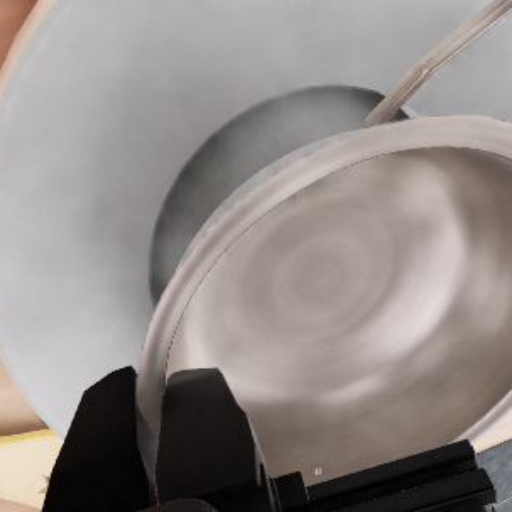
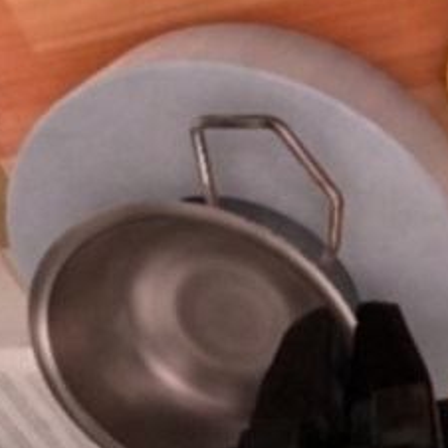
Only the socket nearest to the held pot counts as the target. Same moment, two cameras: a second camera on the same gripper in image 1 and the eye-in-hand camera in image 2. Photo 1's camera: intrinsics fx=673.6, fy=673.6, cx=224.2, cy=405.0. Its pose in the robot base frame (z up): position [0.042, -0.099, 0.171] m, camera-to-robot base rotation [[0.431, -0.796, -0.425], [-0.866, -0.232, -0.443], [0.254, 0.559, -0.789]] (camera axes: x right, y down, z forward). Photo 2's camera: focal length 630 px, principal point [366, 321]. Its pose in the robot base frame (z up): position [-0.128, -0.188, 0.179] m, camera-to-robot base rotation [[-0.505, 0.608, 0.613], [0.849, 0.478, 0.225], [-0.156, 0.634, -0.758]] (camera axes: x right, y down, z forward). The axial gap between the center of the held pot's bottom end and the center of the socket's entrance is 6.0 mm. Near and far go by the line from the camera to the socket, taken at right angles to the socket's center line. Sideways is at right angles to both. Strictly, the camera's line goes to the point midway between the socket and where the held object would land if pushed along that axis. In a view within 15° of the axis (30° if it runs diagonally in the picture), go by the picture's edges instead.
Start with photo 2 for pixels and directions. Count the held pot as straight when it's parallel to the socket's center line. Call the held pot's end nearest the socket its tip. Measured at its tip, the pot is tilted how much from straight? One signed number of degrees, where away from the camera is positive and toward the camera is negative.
+8°
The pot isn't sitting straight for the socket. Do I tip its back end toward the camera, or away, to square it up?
Away
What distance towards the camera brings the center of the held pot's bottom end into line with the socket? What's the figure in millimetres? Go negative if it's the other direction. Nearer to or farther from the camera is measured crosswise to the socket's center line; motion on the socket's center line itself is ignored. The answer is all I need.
-0.7
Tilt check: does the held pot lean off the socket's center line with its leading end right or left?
right
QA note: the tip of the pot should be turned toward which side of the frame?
Left
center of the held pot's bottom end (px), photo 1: [320, 278]
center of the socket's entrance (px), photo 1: [312, 265]
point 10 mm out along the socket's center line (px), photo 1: [328, 283]
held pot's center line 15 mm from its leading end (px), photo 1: [346, 317]
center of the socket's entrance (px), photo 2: [240, 307]
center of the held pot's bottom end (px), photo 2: [235, 317]
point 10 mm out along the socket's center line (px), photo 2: [230, 327]
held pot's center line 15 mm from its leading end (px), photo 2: [216, 343]
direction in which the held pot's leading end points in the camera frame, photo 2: [0.17, -0.50, 0.85]
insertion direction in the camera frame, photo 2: [0.16, -0.63, 0.76]
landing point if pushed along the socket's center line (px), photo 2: [241, 305]
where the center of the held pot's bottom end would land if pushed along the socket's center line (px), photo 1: [311, 268]
